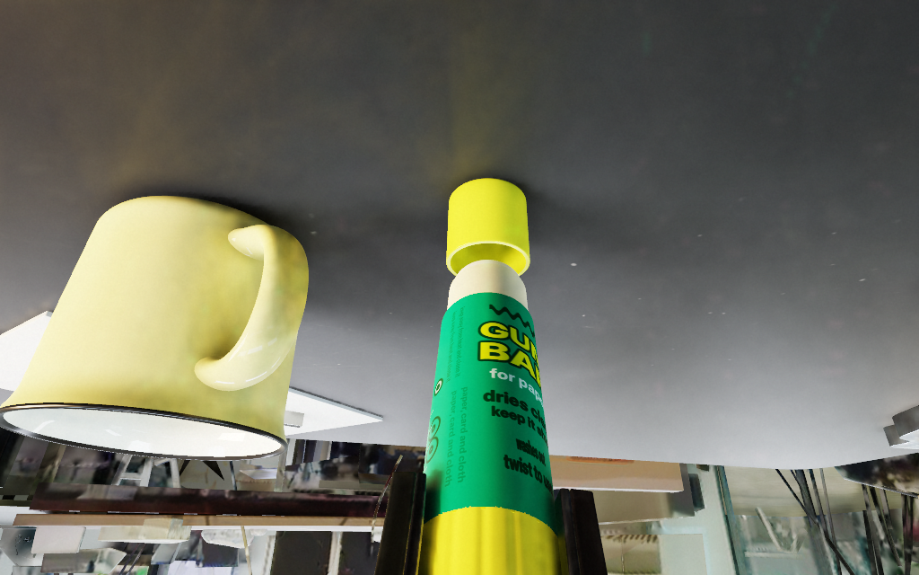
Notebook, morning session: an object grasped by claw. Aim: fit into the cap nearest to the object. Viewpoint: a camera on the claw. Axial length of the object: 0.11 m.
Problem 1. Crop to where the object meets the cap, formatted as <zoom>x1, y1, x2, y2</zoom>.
<zoom>200, 110, 640, 550</zoom>
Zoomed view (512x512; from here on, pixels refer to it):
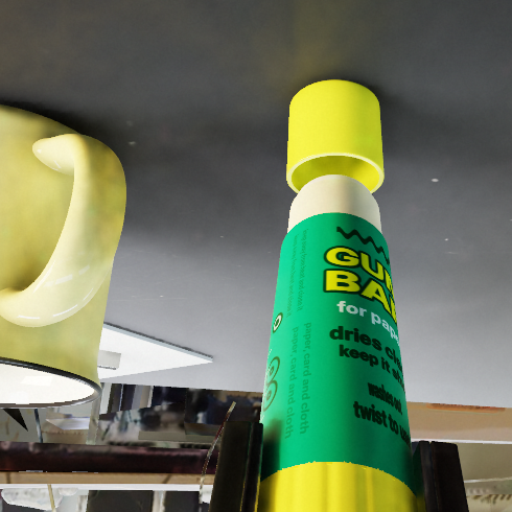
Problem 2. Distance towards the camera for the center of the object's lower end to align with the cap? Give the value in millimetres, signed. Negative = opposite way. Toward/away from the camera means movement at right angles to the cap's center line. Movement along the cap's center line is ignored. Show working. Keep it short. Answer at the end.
Leading end at (334, 207), cap at (335, 179)
Gap along the axis ≈ 9.8 mm
Pushed straight in, it lands at (334, 180)
Its miss has a component of 0.8 px away from the camera
Scale that way ≈ 1.62 px/mm
Offset = 0.8 / 1.62 = 0.5 mm
Answer: 0.5
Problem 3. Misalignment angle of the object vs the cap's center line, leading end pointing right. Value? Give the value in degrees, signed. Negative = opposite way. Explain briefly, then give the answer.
Leading end at (334, 207)
50 mm back along its center line: (334, 326)
If it were straight, that would be at (335, 372)
The difference has a component of 1.0 px left
At about 3.96 px/mm, that's 1.0 / 3.96 = 0.3 mm
Its tail end leans asin(0.3 / 50) = 0° that way
Answer: 0
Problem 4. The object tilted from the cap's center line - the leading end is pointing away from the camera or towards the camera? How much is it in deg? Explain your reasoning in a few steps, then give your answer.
If it were straight, the object would be seen about 62° from end-on
It's seen about 35° from end-on
Its tail end leans 62 - 35 = 27° towards the camera, so its leading end points away from the camera
Answer: away, 27 degrees
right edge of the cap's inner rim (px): (379, 178)
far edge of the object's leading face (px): (334, 239)
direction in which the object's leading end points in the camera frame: [0.05, -0.57, 0.82]
